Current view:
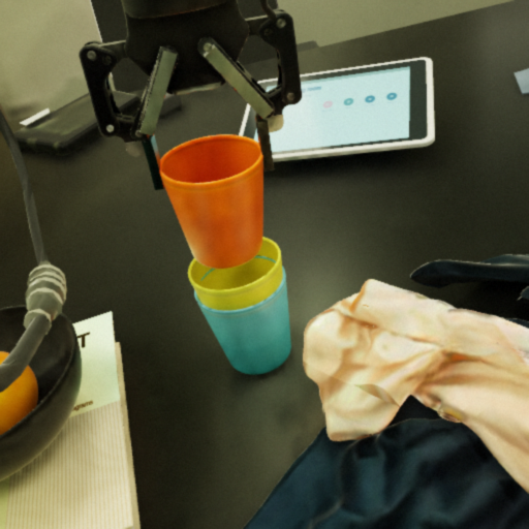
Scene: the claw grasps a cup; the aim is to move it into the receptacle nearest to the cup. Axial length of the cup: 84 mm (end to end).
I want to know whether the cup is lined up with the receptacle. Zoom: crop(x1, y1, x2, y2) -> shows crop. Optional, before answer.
crop(150, 110, 350, 310)
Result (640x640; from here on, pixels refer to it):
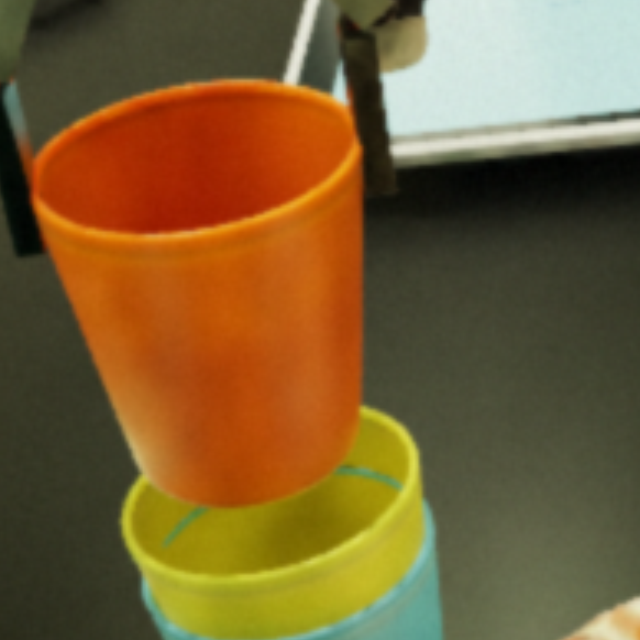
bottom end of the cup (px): [250, 451]
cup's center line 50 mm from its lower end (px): [218, 280]
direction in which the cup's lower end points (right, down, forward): [0.12, 0.80, 0.59]
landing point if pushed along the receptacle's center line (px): [259, 481]
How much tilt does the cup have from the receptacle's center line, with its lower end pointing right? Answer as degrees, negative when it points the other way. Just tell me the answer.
-5
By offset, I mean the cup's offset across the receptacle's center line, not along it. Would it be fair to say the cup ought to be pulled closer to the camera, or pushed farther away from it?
pulled
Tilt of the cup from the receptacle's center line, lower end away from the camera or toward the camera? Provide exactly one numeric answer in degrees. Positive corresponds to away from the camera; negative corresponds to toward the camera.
+3
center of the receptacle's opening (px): [268, 485]
